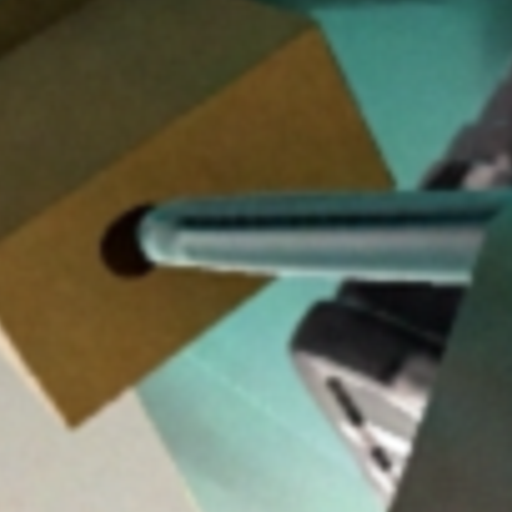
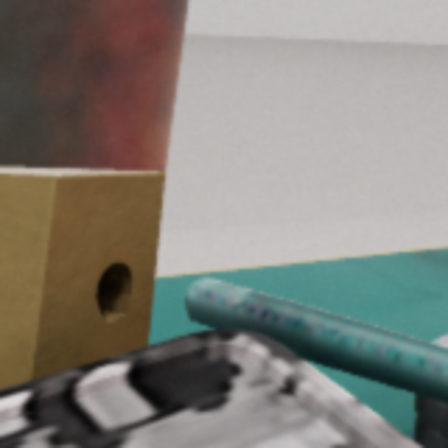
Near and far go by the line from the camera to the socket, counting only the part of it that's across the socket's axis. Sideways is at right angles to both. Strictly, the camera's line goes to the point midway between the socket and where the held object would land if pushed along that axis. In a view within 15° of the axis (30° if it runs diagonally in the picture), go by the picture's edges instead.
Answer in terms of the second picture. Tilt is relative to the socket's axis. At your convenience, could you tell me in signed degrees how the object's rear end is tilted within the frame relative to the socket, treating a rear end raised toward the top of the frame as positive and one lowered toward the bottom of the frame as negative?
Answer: -11°

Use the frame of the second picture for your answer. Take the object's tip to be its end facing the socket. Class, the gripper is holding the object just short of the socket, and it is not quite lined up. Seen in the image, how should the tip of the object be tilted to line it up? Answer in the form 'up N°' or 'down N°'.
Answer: down 11°

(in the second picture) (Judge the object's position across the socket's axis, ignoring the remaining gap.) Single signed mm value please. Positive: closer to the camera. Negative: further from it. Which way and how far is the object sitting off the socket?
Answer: -4.8

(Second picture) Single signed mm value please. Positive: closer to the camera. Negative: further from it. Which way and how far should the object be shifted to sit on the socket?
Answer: 4.8

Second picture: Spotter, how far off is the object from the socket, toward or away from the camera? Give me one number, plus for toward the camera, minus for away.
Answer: -4.8 mm

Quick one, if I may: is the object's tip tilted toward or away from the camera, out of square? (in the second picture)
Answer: Toward
